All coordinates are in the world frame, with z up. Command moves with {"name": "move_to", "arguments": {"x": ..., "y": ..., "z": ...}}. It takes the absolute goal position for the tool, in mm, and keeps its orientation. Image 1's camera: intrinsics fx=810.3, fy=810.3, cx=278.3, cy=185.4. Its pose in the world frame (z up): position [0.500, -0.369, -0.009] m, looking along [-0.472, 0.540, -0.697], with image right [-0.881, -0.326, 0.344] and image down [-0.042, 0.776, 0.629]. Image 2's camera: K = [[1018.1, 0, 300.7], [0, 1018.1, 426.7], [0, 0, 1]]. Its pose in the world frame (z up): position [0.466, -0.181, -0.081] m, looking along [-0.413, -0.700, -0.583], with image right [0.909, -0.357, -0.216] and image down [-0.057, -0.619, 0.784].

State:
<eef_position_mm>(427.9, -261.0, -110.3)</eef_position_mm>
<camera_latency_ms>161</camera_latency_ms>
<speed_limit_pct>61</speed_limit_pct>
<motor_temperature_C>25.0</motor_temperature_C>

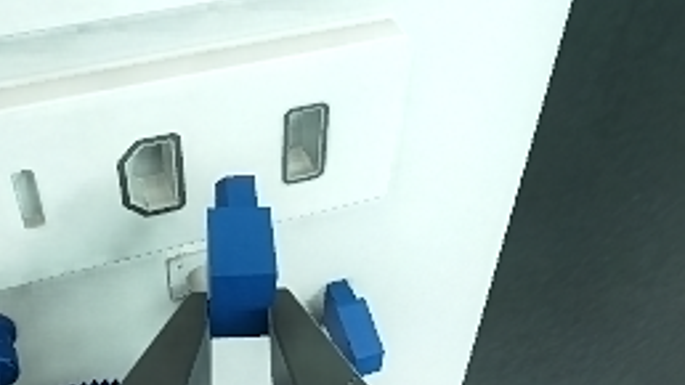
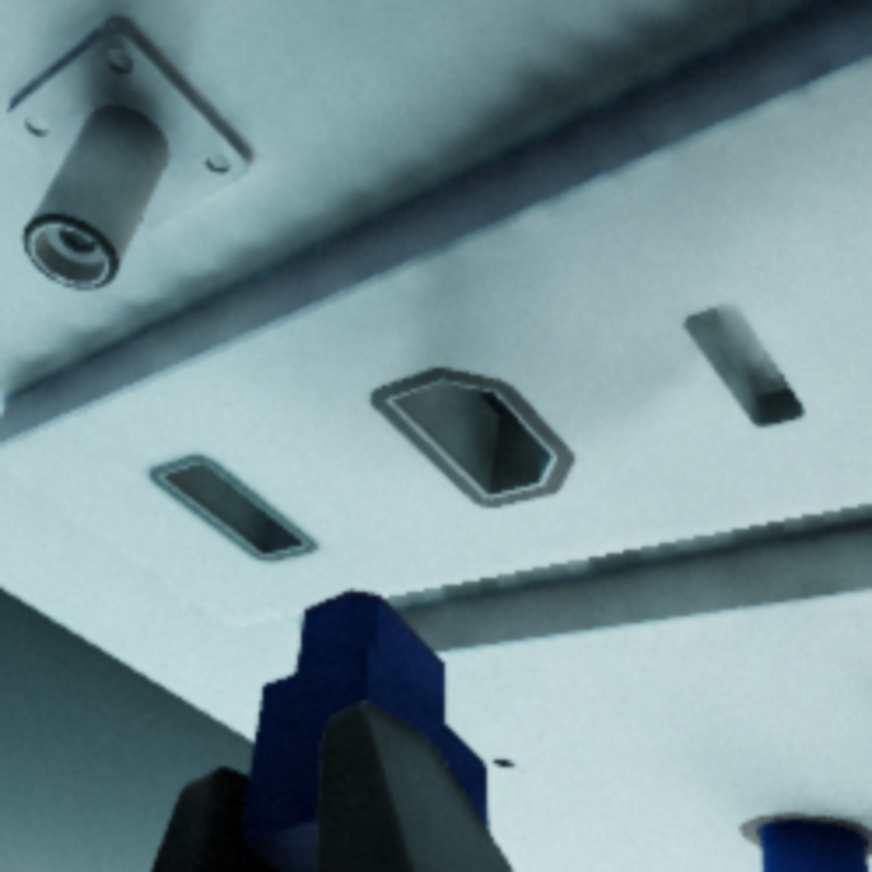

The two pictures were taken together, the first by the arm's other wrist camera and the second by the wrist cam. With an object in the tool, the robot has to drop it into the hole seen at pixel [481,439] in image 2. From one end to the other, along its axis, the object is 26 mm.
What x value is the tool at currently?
427.9
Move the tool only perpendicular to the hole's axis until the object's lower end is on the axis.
{"name": "move_to", "arguments": {"x": 438.7, "y": -251.7, "z": -110.3}}
